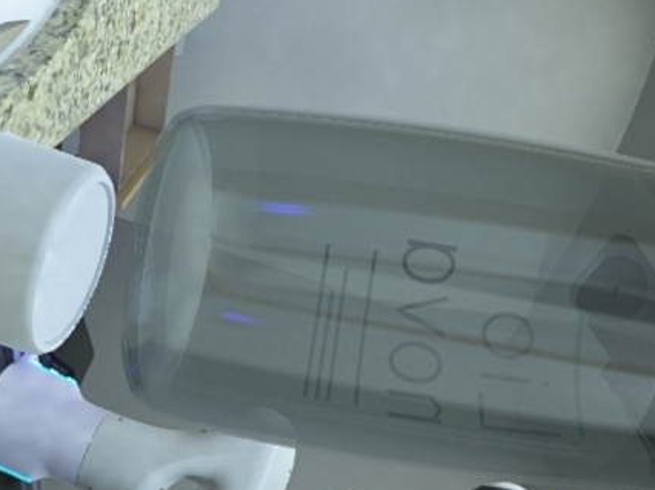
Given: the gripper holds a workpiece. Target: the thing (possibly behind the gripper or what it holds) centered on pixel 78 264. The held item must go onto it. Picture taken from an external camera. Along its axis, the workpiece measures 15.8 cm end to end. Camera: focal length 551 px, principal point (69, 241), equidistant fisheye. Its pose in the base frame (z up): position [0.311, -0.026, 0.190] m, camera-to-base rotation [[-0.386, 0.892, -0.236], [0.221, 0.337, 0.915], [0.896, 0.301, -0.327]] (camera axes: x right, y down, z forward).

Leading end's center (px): (170, 257)
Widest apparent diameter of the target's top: 195 px
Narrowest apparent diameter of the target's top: 60 px
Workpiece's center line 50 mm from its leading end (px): (444, 298)
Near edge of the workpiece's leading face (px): (125, 239)
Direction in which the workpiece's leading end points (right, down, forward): [-0.90, -0.13, 0.41]
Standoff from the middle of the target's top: 12.8 mm
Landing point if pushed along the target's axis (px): (105, 236)
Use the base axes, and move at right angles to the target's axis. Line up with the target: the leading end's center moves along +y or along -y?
-y
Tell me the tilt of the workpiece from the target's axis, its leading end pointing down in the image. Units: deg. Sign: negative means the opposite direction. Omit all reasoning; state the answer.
9
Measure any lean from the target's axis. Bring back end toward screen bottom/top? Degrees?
Toward screen bottom, 9°
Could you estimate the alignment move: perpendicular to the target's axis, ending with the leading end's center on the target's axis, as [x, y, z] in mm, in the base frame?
[8.5, -8.3, 0.0]
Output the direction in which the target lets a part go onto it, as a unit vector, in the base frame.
[0.00, 0.00, -1.00]
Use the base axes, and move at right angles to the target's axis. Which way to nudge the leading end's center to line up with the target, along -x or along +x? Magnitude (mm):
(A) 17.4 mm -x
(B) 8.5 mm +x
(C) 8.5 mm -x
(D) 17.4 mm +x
B
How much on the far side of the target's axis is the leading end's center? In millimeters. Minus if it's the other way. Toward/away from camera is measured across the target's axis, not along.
10.2
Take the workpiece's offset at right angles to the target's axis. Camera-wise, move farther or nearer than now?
Nearer
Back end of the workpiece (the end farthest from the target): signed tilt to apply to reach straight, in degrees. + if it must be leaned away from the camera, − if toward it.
5°
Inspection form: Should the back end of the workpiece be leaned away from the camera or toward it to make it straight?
The back end should be leaned 5° away from the camera.
